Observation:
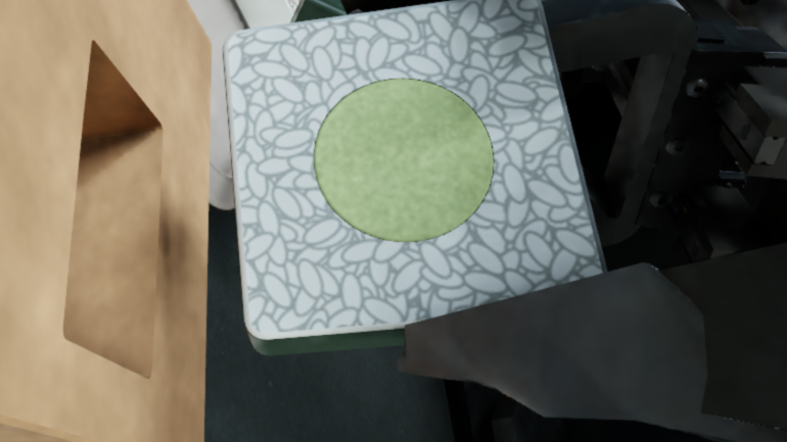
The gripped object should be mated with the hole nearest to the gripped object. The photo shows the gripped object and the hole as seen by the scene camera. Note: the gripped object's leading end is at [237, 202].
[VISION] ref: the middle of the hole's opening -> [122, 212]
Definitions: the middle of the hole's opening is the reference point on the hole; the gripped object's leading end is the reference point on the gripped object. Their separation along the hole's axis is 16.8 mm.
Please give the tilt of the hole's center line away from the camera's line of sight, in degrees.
65°

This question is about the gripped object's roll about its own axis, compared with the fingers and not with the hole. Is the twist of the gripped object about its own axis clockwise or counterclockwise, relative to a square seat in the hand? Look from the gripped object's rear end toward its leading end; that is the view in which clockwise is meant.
counterclockwise

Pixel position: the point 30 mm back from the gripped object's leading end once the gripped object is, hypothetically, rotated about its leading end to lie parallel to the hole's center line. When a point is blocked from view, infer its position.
[497, 167]

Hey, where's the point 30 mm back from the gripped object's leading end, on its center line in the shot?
[487, 179]

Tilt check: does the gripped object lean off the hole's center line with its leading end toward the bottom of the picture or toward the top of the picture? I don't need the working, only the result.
up

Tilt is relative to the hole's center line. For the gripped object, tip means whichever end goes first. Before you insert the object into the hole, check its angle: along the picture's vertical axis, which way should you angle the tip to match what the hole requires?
Down

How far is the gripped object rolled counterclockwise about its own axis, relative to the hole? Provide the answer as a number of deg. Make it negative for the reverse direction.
9

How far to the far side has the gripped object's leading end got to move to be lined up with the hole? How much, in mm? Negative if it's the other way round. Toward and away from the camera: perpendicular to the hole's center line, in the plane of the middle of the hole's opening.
1.9

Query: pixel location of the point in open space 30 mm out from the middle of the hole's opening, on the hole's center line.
[345, 182]

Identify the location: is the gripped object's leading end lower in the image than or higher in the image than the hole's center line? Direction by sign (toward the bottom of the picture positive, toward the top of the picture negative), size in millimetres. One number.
0.7

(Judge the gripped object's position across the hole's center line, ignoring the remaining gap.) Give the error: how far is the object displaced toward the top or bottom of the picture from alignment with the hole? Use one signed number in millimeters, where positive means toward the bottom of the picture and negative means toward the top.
+0.7 mm

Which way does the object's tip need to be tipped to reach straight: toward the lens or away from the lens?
Away from the lens, by 14°.

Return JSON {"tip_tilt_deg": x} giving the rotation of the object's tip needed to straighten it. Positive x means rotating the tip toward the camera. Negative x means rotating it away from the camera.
{"tip_tilt_deg": -14}

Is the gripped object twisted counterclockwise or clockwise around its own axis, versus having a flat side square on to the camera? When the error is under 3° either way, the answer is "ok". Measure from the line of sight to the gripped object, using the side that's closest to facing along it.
clockwise

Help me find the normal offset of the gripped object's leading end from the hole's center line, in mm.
2.0 mm
